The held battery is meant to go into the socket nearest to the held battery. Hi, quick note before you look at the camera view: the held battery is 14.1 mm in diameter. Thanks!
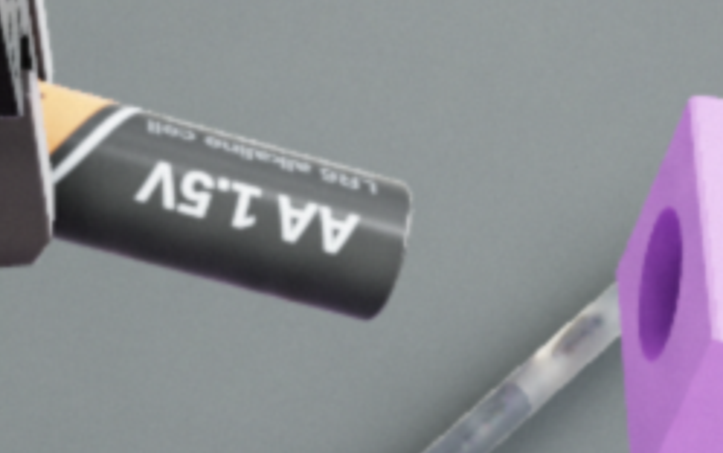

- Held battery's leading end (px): (390, 253)
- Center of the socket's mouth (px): (659, 284)
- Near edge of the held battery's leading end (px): (409, 257)
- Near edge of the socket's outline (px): (679, 286)
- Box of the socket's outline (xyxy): [638, 206, 682, 362]
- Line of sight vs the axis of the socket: 75.5 degrees
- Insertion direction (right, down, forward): [0.98, 0.13, 0.15]
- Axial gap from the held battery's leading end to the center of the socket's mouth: 25 mm
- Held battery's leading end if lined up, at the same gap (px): (402, 251)
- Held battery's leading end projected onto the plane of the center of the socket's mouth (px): (642, 285)
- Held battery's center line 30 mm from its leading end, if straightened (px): (85, 215)
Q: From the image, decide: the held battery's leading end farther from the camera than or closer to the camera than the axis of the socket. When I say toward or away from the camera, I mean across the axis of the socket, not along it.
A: Farther
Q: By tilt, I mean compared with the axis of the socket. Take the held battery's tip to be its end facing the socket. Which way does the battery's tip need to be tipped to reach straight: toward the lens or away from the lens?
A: Toward the lens, by 5.9°.
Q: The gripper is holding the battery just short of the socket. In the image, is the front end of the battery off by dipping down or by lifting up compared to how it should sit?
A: down
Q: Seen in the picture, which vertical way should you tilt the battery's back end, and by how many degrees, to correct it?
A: Down, 7.8°
